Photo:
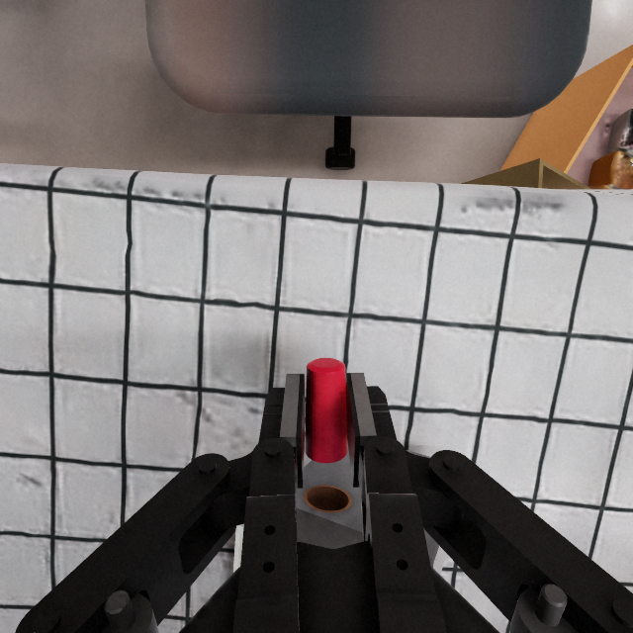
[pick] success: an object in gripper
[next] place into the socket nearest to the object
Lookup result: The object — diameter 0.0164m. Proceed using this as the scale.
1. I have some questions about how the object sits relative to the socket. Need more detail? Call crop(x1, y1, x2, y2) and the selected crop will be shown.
crop(190, 330, 440, 580)
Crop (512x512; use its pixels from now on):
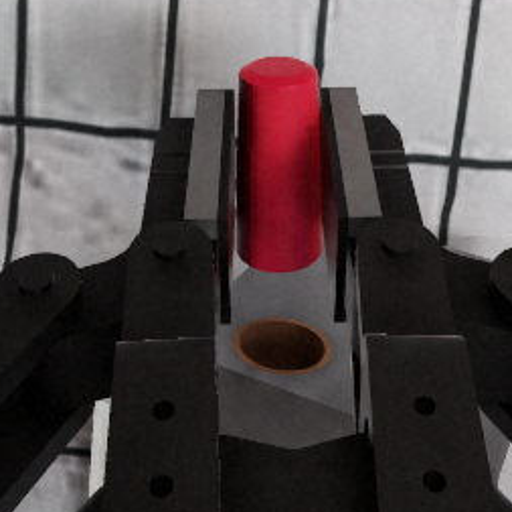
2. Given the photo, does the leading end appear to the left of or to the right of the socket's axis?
Left
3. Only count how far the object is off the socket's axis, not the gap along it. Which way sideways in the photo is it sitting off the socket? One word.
left
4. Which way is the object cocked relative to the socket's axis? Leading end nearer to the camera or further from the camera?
Further
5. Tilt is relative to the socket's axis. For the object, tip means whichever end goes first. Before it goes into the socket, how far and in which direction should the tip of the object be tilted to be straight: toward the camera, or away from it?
7° toward the camera
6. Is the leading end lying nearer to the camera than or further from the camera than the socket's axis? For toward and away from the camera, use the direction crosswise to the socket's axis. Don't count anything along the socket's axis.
Nearer
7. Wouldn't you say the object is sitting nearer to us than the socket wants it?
Yes
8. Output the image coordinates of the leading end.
(278, 249)
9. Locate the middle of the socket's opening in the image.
(282, 344)
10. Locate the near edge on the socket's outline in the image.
(279, 370)
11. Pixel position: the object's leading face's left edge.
(235, 247)
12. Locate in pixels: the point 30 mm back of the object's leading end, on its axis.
(278, 102)
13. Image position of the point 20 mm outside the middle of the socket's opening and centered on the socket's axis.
(291, 251)
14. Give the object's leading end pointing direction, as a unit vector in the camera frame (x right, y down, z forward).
[0.01, 0.96, 0.29]
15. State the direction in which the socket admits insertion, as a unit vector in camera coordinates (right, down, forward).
[-0.09, 0.98, 0.18]
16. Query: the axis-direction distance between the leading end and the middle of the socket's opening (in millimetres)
23.0 mm
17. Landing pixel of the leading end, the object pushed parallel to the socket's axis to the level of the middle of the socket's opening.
(268, 359)
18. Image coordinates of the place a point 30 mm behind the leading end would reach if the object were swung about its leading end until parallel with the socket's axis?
(294, 96)
